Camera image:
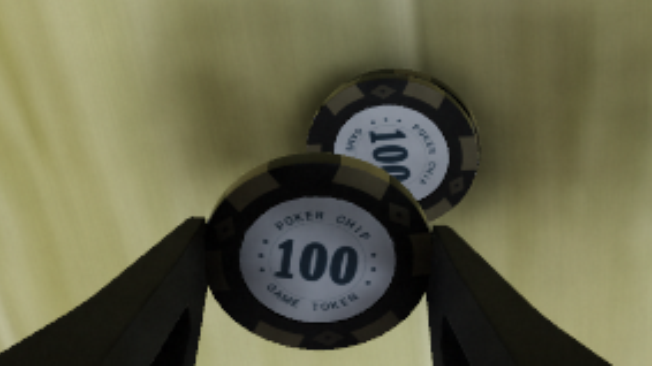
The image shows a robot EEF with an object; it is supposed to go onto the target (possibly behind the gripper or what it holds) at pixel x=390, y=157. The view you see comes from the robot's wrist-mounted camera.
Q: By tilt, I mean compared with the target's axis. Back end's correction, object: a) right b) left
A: b
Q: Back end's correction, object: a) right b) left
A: b
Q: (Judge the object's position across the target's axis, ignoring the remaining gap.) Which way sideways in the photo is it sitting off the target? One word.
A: left
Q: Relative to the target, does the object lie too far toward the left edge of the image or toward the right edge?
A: It lies too far toward the left edge.
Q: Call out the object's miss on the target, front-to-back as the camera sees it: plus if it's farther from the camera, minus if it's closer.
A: -2 mm
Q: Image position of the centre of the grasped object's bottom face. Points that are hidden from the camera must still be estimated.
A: x=317, y=250
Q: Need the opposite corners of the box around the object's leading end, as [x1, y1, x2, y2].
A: [205, 151, 431, 336]
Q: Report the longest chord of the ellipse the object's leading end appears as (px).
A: 227 px
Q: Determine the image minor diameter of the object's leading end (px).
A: 184 px
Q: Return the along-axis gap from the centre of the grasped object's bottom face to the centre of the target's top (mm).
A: 39 mm
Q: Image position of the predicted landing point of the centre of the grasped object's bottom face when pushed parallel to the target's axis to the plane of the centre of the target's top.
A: x=343, y=140
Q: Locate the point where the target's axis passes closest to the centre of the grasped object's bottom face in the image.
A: x=380, y=272
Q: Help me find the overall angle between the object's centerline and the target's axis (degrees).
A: 7°
